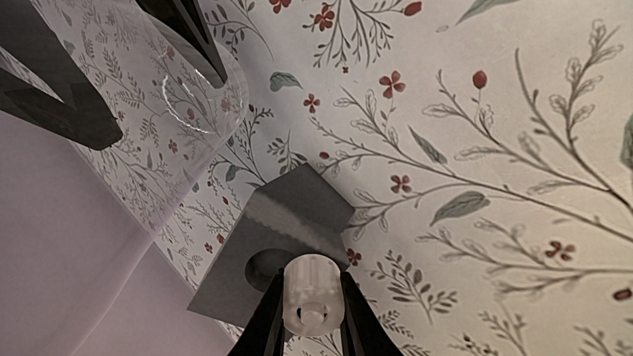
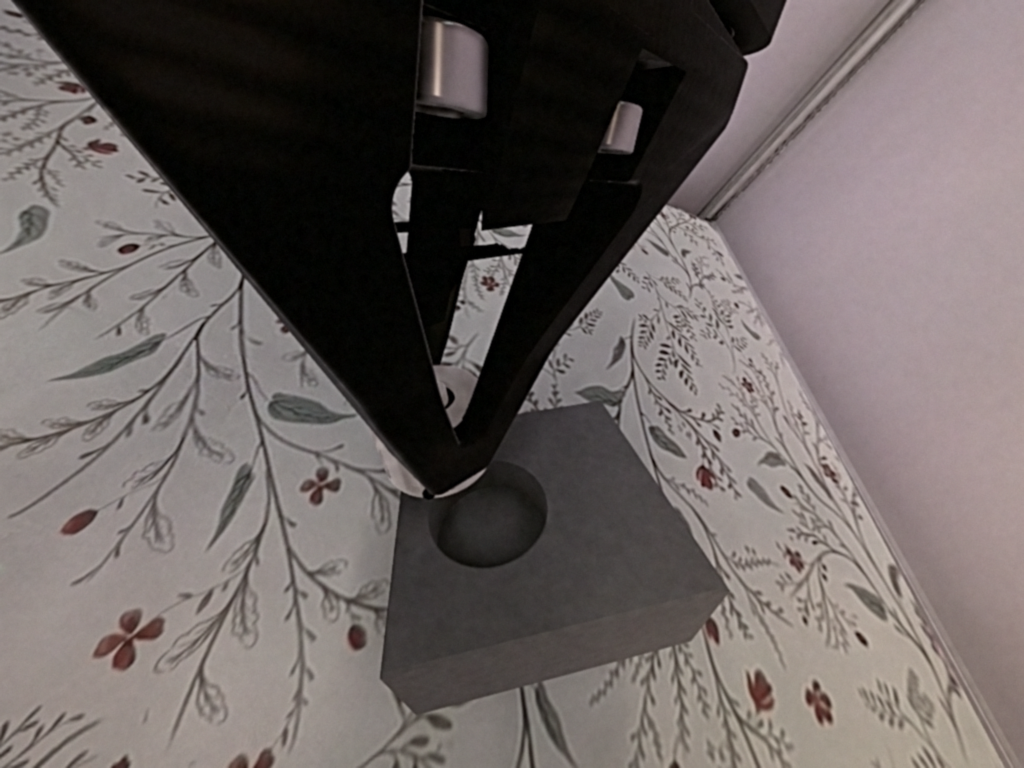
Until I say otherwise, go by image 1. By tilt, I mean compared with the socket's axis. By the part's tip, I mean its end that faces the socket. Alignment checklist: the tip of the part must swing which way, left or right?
left

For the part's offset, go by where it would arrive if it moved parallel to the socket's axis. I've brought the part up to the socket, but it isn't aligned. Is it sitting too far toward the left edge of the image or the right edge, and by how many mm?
The right edge, 18 mm

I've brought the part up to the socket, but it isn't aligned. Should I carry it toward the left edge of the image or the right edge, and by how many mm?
The left edge, 18 mm

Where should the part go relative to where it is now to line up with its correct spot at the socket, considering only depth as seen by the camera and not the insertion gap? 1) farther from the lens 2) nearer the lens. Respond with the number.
1

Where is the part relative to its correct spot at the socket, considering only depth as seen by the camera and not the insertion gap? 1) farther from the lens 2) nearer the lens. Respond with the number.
2
